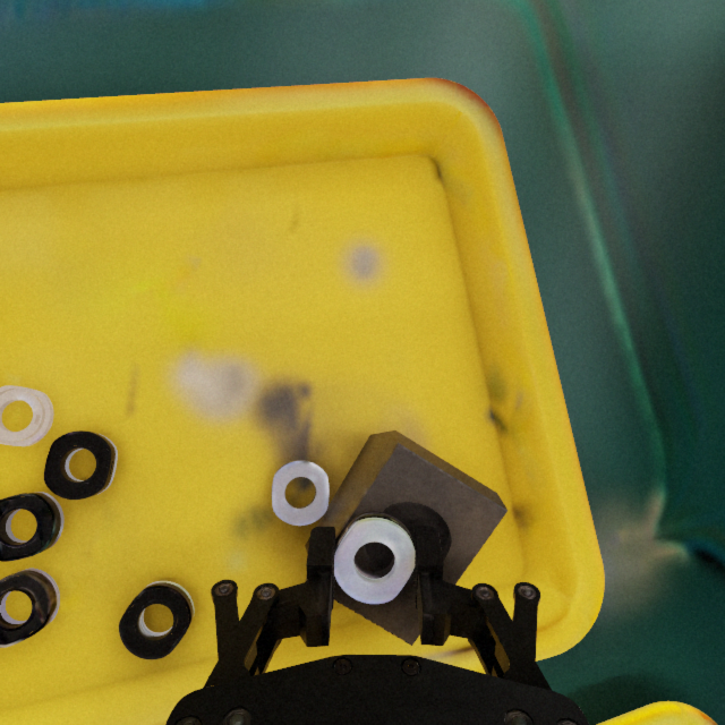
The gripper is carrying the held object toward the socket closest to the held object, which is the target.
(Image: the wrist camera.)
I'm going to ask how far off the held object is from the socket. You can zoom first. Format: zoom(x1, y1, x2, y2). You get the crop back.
zoom(190, 420, 480, 710)
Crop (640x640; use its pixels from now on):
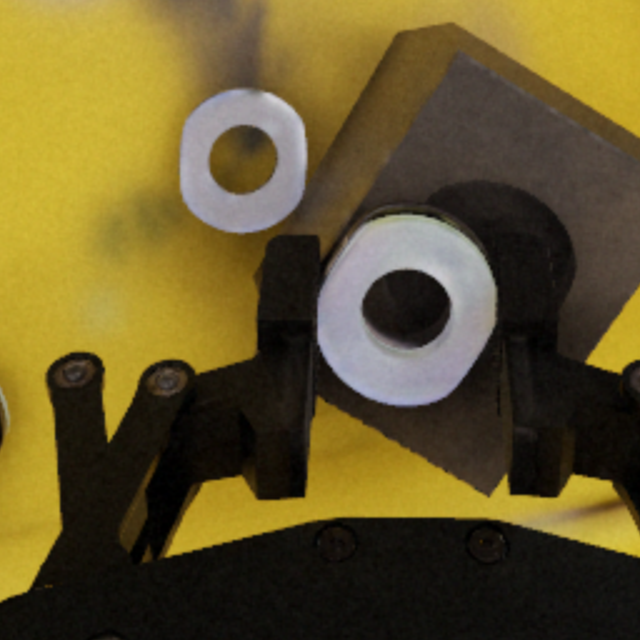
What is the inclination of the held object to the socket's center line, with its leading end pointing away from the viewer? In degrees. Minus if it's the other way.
7
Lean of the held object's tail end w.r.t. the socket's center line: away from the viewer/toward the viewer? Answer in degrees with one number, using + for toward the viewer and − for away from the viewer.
7
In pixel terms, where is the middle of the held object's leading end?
[405, 289]
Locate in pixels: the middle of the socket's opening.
[479, 273]
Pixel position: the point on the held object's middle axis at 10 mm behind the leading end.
[406, 315]
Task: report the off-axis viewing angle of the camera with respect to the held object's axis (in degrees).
21
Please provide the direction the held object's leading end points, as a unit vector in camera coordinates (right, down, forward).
[0.00, -0.03, 1.00]
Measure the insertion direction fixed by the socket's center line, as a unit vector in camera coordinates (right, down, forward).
[0.01, -0.15, 0.99]
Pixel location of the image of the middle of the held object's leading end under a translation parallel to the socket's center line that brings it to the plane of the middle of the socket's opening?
[405, 277]
